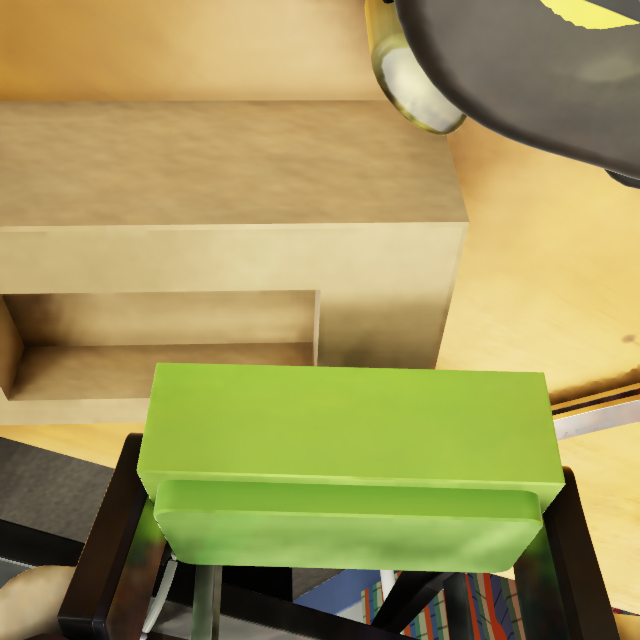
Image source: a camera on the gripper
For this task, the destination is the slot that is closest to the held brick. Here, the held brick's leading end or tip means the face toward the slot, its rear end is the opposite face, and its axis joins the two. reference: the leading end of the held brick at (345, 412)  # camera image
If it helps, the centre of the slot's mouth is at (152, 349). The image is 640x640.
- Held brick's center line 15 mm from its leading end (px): (344, 491)
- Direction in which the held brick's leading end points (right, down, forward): [0.03, -0.81, 0.58]
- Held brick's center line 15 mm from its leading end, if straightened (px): (351, 487)
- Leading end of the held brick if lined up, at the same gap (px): (141, 416)
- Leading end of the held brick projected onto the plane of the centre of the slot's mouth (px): (340, 346)

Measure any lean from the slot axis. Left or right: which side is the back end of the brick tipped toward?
Left

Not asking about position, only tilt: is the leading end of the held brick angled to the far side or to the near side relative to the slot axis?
Near side

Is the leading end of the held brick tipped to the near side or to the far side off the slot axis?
Near side

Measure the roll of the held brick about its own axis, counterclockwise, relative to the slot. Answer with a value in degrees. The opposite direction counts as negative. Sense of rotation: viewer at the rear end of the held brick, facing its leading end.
1
